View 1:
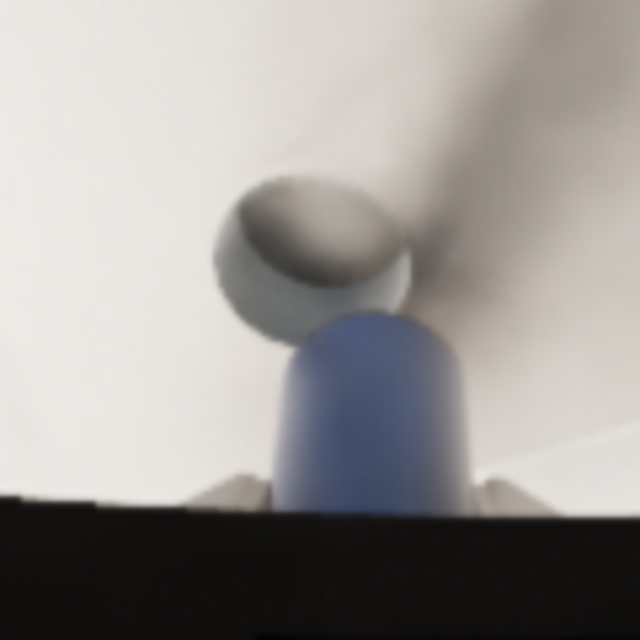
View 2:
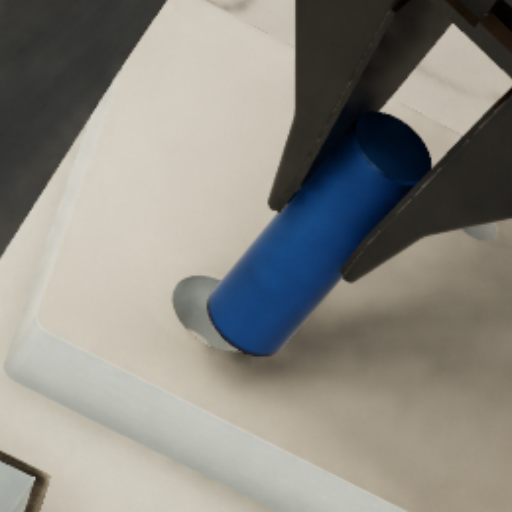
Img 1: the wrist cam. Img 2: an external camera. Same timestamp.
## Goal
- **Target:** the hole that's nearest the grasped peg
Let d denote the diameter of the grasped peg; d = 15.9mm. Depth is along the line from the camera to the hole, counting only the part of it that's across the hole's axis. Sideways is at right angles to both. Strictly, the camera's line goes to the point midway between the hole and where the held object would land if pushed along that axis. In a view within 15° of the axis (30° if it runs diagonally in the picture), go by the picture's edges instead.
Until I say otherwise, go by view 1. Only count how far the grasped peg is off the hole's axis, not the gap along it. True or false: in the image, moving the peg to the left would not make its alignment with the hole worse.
True

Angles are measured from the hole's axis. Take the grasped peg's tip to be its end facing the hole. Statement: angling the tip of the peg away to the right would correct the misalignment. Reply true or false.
true

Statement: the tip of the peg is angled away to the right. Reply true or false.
false

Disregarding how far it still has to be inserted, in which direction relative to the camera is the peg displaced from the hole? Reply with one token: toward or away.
away

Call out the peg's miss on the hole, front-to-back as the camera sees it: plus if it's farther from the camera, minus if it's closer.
+6.5 mm
